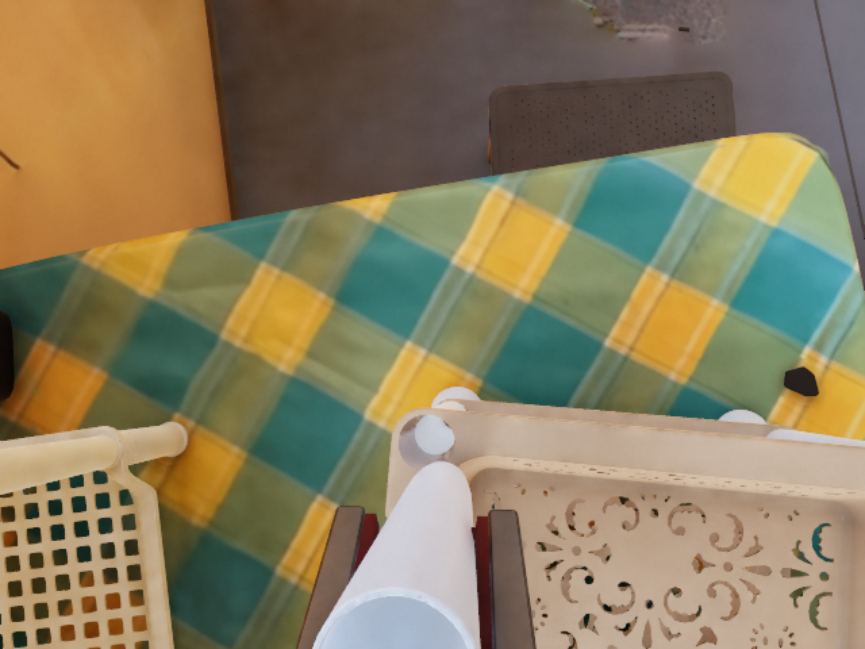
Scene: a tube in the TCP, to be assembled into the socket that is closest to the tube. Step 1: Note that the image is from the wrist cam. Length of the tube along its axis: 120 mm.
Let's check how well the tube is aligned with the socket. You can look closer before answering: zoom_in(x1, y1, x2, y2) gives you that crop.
zoom_in(270, 379, 540, 649)
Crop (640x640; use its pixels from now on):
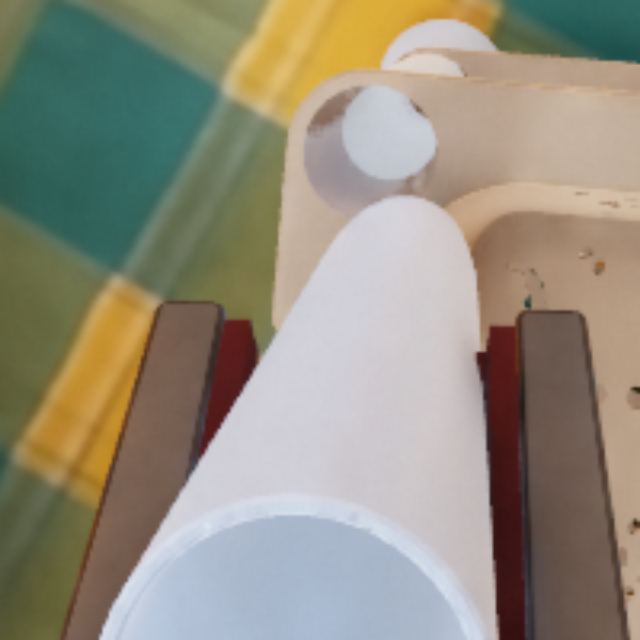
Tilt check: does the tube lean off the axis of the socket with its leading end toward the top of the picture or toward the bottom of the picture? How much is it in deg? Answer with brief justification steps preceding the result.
Leading end at (404, 260)
50 mm back along its center line: (381, 353)
If it were straight, that would be at (368, 352)
The difference has a component of 0.9 px toward the bottom of the picture
At about 11.73 px/mm, that's 0.9 / 11.73 = 0.1 mm
Its back end leans asin(0.1 / 50) = 0° that way
So: 0°
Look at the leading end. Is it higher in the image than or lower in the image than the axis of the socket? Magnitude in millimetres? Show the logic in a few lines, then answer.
Leading end at (404, 260), socket at (369, 153)
Gap along the axis ≈ 2.9 mm
Pushed straight in, it lands at (405, 256)
Its miss has a component of 102.7 px toward the bottom of the picture
Scale that way ≈ 8.42 px/mm
Offset = 102.7 / 8.42 = 12.2 mm
So: 12.2 mm lower
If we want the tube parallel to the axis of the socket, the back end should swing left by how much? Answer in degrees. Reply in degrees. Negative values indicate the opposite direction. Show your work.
Leading end at (404, 260)
50 mm back along its center line: (381, 353)
If it were straight, that would be at (368, 352)
The difference has a component of 13.5 px right
At about 11.45 px/mm, that's 13.5 / 11.45 = 1.2 mm
Its back end leans asin(1.2 / 50) = 1° that way, so its leading end points left
So: 1
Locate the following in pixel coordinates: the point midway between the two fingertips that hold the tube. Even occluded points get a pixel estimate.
(371, 396)
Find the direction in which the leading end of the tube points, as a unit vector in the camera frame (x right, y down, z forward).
[0.05, 0.08, 1.00]
